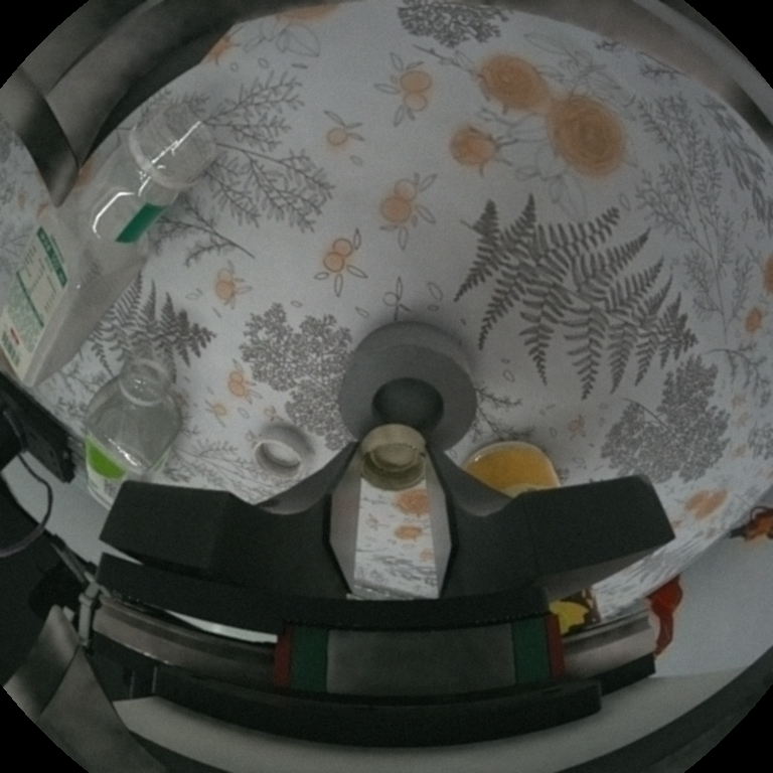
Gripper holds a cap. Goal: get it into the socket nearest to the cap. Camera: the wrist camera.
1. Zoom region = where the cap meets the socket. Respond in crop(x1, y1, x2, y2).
crop(330, 310, 510, 490)
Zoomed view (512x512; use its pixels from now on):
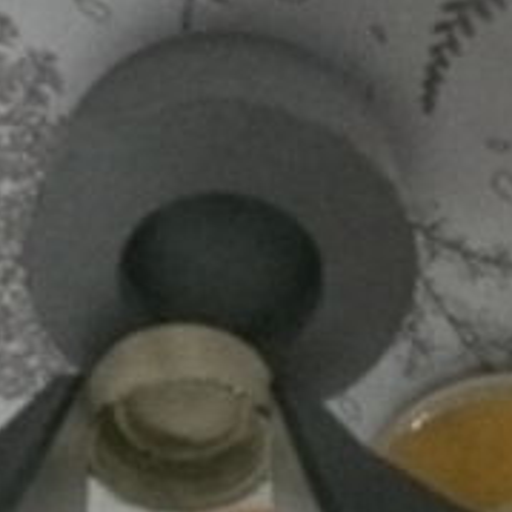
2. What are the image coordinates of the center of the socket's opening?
(219,283)
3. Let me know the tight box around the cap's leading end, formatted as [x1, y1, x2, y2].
[89, 323, 273, 460]
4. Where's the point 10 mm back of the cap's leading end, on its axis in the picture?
(181,438)
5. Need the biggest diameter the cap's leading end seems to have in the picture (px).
184 px
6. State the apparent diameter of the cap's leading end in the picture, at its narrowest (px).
137 px
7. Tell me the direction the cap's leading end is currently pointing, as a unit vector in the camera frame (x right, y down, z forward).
[0.03, -0.51, 0.86]
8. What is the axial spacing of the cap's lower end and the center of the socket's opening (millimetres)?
5.5 mm
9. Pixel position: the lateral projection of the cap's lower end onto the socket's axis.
(218,303)
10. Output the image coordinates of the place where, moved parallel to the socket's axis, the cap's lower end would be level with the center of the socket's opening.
(184,374)
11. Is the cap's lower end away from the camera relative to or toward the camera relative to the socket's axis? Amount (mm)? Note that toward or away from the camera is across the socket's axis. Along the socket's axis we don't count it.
away, 19.4 mm
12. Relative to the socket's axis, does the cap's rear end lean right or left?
right
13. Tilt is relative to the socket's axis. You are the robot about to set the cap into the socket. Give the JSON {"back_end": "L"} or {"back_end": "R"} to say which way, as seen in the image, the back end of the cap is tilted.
{"back_end": "R"}
